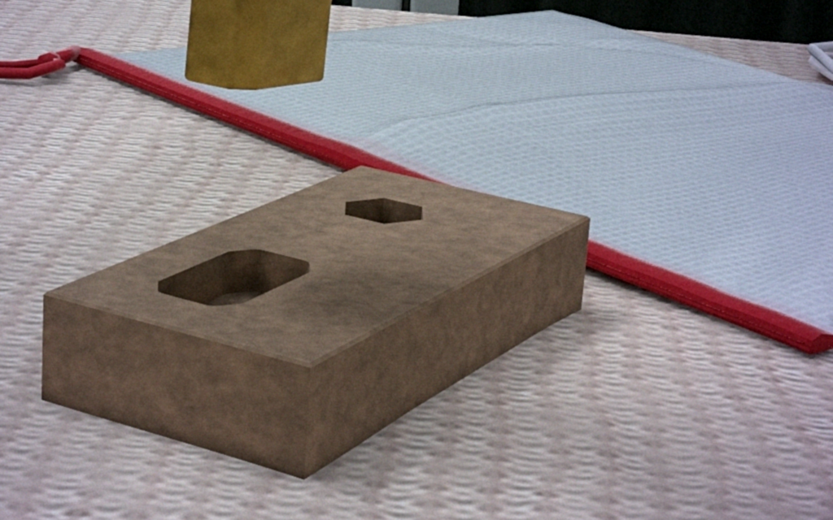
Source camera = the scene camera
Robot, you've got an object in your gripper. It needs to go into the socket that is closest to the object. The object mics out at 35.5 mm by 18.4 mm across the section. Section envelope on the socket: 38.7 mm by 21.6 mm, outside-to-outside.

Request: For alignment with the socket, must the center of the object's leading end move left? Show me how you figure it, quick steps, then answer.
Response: Leading end at [255, 79], socket at [235, 276]
Gap along the axis ≈ 42.9 mm
Pushed straight in, it lands at [245, 270]
Its miss has a component of 10.0 px right
Scale that way ≈ 4.62 px/mm
Offset = 10.0 / 4.62 = 2.2 mm
Answer: yes
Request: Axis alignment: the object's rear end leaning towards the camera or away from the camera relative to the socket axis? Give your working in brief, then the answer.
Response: Leading end at [255, 79]
10 mm back along its center line: [259, 32]
If it were straight, that would be at [257, 33]
The difference has a component of 0.9 px away from the camera
At about 1.03 px/mm, that's 0.9 / 1.03 = 0.9 mm
Its rear end leans asin(0.9 / 10) = 5° that way, so its leading end points towards the camera
Answer: away
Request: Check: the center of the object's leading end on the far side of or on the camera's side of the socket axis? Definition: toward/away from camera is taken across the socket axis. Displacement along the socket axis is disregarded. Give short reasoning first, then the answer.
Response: Leading end at [255, 79], socket at [235, 276]
Gap along the axis ≈ 42.9 mm
Pushed straight in, it lands at [245, 270]
Its miss has a component of 6.0 px away from the camera
Scale that way ≈ 1.48 px/mm
Offset = 6.0 / 1.48 = 4.1 mm
Answer: far side
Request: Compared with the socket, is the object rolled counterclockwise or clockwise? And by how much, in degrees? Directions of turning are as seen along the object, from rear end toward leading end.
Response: clockwise, 1 degree
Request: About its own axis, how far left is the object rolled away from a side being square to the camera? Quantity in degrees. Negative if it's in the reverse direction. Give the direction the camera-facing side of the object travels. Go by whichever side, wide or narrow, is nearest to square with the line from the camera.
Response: 33
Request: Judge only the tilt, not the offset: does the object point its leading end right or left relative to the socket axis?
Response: left
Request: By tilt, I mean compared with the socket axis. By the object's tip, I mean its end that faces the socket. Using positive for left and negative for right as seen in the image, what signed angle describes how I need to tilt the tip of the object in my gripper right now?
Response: -3°
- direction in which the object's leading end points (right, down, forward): [-0.11, 0.97, 0.23]
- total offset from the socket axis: 4.6 mm
